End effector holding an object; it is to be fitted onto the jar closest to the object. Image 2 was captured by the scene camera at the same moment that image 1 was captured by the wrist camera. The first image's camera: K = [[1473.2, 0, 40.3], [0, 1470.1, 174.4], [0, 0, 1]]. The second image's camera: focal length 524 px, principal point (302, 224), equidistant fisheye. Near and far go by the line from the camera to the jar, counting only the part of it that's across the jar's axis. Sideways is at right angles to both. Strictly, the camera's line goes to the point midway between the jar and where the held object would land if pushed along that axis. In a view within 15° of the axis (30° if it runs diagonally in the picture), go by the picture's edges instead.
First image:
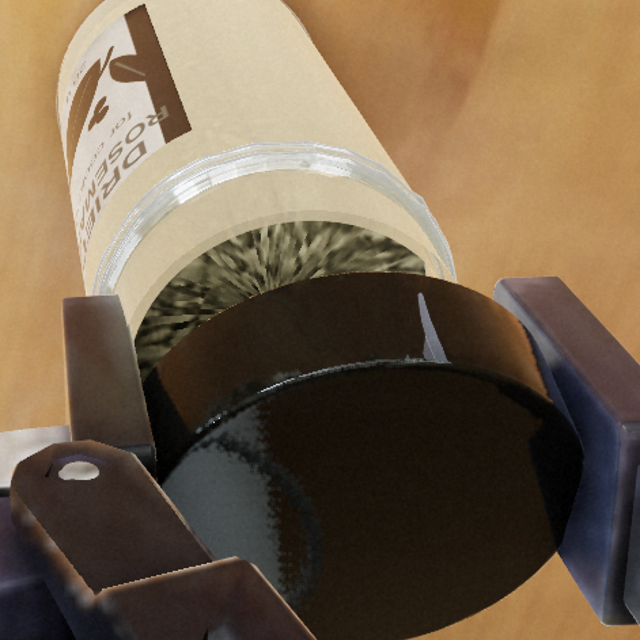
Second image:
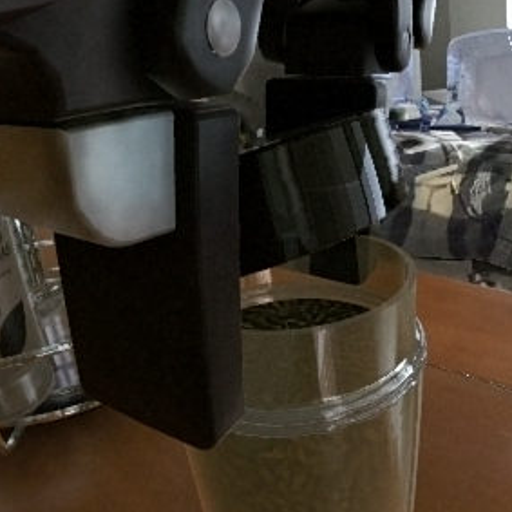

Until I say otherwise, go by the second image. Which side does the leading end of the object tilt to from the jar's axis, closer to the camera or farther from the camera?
Closer
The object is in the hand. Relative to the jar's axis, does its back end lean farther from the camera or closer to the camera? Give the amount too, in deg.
7 deg farther
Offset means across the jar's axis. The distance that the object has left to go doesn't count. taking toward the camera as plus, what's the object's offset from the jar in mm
+1.1 mm
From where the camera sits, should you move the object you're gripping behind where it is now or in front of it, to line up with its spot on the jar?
Behind
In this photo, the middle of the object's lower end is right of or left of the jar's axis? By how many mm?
3.6 mm left
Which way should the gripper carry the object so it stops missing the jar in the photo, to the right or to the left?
It should carry it to the right.
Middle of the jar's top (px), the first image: (296, 373)
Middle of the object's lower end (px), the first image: (335, 427)
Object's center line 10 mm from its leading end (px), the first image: (356, 502)
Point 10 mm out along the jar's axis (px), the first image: (316, 424)
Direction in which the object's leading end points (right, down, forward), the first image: [-0.06, -0.62, 0.79]
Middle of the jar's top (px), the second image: (287, 270)
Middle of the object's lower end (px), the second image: (260, 231)
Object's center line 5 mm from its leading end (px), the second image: (249, 199)
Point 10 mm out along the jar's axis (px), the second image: (282, 208)
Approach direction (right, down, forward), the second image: [0.07, 0.95, 0.31]
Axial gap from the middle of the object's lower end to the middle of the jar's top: 7.1 mm
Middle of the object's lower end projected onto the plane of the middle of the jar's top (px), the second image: (264, 275)
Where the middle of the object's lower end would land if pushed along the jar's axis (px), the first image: (320, 391)
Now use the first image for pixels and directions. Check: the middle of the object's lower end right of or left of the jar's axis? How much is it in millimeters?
1.7 mm right
